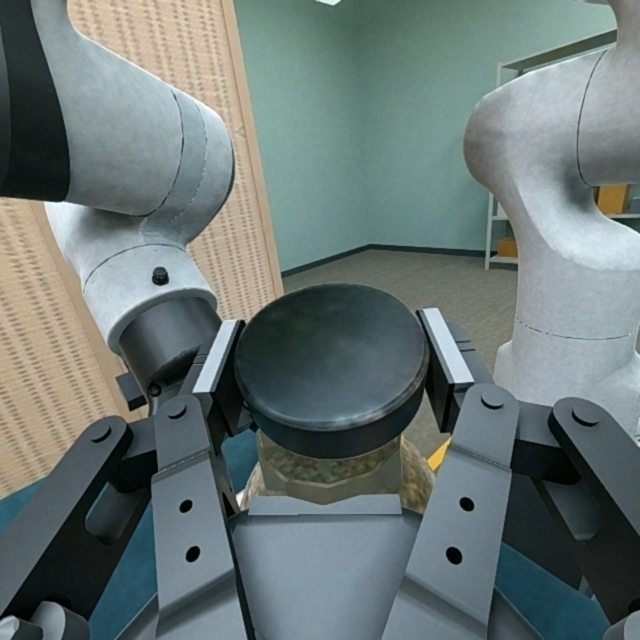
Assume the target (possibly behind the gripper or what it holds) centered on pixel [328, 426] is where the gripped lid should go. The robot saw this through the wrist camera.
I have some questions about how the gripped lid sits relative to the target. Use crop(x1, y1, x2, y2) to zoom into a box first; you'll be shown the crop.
crop(160, 180, 470, 490)
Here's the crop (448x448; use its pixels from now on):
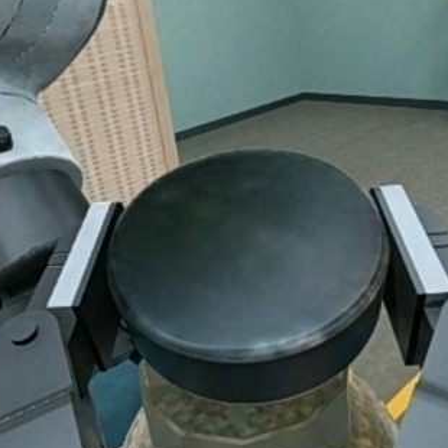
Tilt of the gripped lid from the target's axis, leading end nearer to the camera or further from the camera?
further
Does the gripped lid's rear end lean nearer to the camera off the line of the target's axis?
yes
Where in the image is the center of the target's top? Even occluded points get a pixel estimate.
(242, 355)
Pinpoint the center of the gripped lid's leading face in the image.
(250, 283)
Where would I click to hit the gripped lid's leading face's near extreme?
(270, 405)
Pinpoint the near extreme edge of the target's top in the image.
(252, 444)
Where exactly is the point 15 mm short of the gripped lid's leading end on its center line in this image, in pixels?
(245, 245)
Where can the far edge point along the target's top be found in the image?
(236, 297)
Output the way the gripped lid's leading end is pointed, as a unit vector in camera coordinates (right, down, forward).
[0.11, 0.73, 0.67]
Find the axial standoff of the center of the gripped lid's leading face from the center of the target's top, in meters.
0.0221
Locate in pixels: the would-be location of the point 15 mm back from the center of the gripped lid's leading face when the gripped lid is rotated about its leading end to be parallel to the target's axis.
(244, 232)
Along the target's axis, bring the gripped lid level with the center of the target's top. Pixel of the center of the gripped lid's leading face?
(259, 351)
